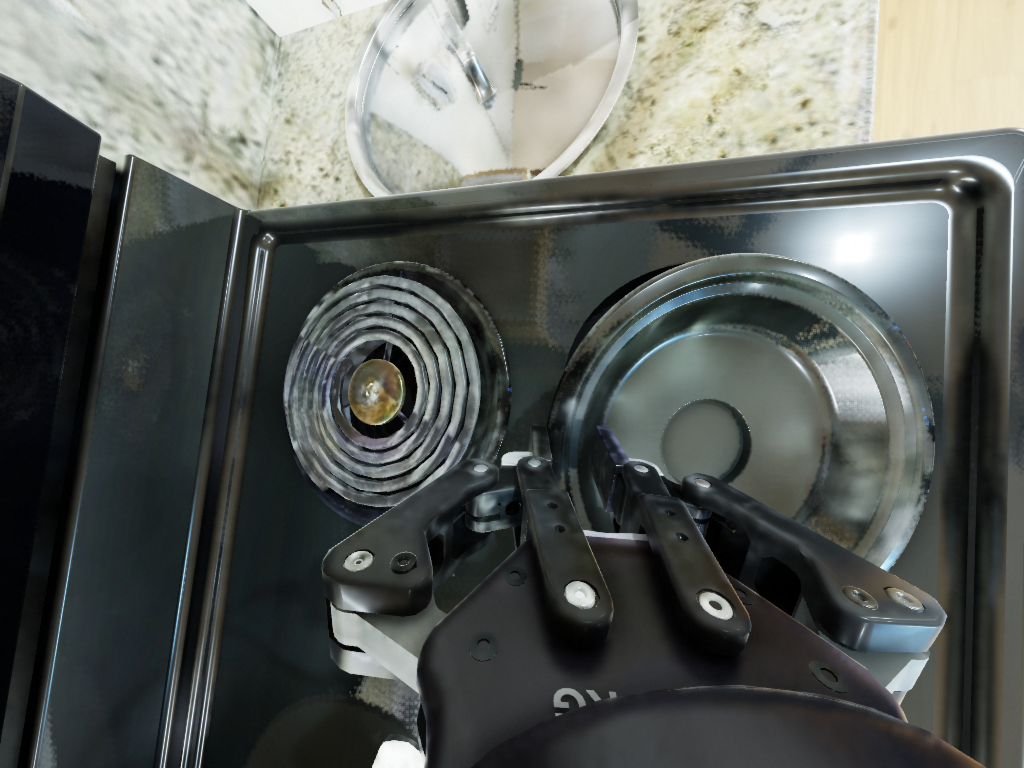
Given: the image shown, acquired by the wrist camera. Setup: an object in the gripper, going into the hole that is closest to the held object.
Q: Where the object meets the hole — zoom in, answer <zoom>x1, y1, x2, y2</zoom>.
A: <zoom>330, 130, 910, 710</zoom>
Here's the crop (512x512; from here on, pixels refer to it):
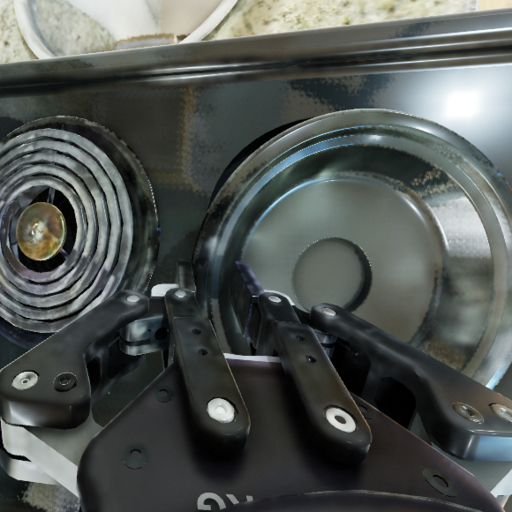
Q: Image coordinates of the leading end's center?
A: (327, 276)
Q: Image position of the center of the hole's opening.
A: (320, 229)
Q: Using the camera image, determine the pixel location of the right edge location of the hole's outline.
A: (467, 226)
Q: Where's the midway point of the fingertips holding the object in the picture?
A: (209, 277)
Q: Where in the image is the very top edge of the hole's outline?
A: (315, 116)
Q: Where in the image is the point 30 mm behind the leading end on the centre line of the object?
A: (359, 291)
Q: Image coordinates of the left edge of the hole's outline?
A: (205, 231)
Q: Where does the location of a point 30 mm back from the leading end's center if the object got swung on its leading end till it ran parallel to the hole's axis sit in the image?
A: (338, 280)
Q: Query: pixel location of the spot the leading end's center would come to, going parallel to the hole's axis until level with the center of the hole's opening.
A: (319, 273)
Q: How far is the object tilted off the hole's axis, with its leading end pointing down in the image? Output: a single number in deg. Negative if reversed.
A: -11
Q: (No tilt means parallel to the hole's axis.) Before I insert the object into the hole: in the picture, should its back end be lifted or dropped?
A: Lifted
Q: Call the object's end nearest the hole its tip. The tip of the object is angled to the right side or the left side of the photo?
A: It is angled to the left side.
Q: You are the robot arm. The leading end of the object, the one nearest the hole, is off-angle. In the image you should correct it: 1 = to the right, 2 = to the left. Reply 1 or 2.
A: 1
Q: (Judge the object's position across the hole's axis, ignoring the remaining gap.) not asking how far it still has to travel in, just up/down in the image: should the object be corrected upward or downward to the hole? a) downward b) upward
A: b
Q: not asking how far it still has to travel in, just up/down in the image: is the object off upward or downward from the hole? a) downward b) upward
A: a
